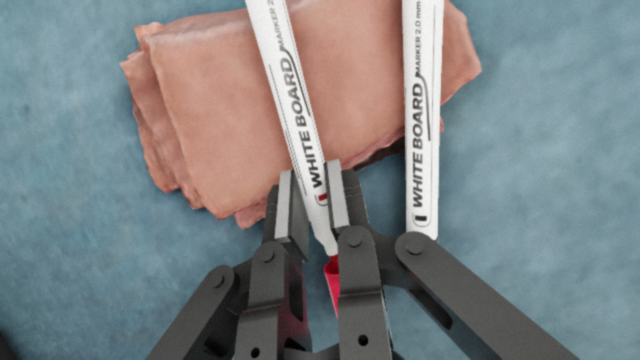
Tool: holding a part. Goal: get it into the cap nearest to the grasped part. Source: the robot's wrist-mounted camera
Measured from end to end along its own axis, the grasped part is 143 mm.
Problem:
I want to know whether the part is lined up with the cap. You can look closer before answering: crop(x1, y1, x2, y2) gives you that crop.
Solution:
crop(280, 200, 380, 300)
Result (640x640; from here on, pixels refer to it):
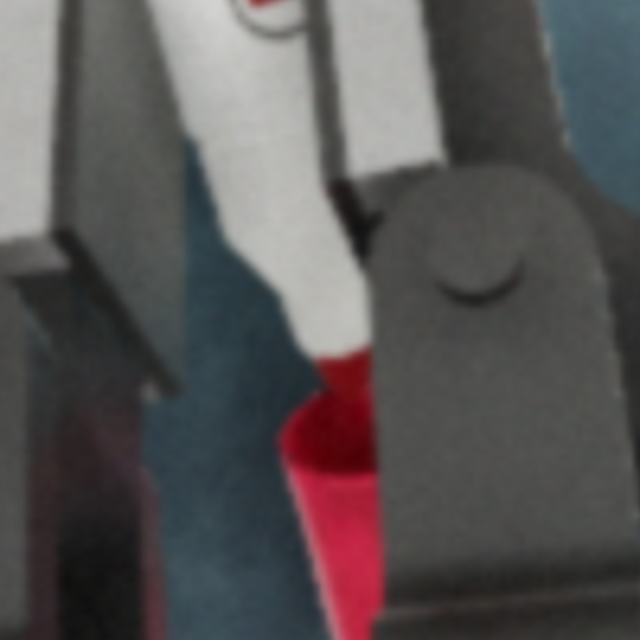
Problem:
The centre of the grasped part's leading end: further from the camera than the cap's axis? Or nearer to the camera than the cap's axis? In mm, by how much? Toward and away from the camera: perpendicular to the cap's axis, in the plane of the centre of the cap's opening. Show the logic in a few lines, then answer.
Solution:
Leading end at (355, 398), cap at (367, 424)
Gap along the axis ≈ 3.8 mm
Pushed straight in, it lands at (367, 438)
Its miss has a component of 13.4 px nearer to the camera
Scale that way ≈ 7.2 px/mm
Offset = 13.4 / 7.2 = 1.9 mm
Answer: Nearer, 1.9 mm
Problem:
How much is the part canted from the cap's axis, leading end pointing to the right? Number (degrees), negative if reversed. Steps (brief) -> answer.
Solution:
Leading end at (355, 398)
20 mm back along its center line: (295, 175)
If it were straight, that would be at (290, 175)
The difference has a component of 4.5 px to the right
At about 13.17 px/mm, that's 4.5 / 13.17 = 0.3 mm
Its back end leans asin(0.3 / 20) = 1° that way, so its leading end points to the left
Answer: -1
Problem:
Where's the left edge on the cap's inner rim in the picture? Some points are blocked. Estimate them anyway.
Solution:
(289, 448)
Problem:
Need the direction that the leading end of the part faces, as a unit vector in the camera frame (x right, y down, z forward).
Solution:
[0.24, 0.93, 0.28]
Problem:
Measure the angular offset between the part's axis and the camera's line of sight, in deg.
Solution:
57 degrees
